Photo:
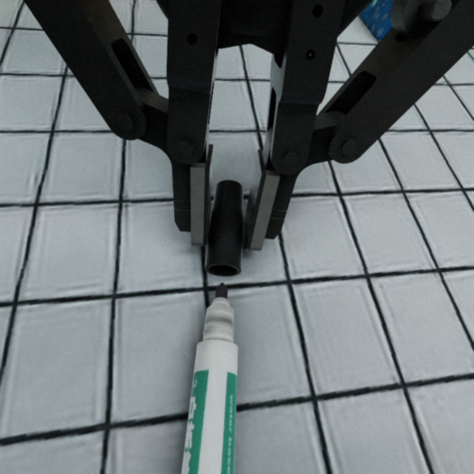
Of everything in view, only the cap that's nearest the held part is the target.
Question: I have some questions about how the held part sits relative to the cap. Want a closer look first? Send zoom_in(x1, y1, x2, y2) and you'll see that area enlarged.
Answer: zoom_in(140, 230, 270, 360)
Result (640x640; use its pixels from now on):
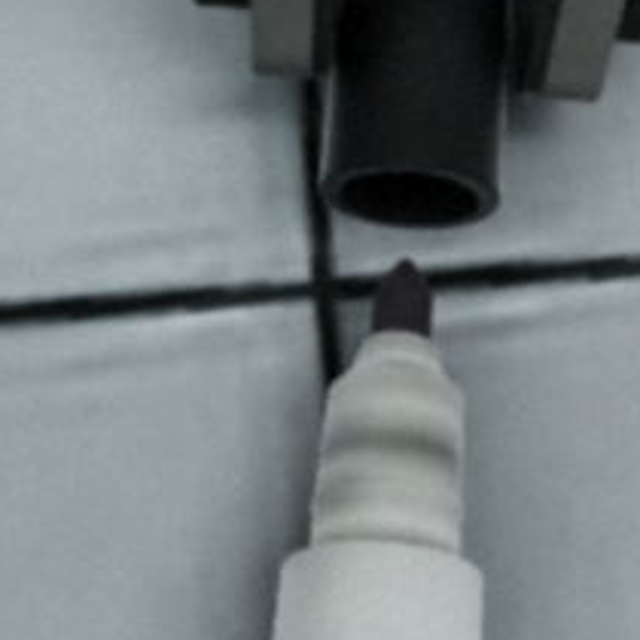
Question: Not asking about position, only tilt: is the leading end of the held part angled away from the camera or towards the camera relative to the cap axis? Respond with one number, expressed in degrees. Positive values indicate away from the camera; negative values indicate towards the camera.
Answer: 10
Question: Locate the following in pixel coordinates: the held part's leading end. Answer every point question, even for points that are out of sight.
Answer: [406, 261]
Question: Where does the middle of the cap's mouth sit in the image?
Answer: [409, 198]
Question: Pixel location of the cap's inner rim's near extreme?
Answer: [411, 172]
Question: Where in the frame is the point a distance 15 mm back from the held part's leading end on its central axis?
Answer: [393, 431]
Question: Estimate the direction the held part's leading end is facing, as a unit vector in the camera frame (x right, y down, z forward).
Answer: [0.04, -0.79, 0.61]
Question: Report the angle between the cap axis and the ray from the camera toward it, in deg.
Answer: 69
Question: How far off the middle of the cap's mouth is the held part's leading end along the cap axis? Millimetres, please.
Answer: 5.5 mm
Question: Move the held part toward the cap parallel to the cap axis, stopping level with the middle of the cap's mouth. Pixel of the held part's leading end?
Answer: [410, 200]
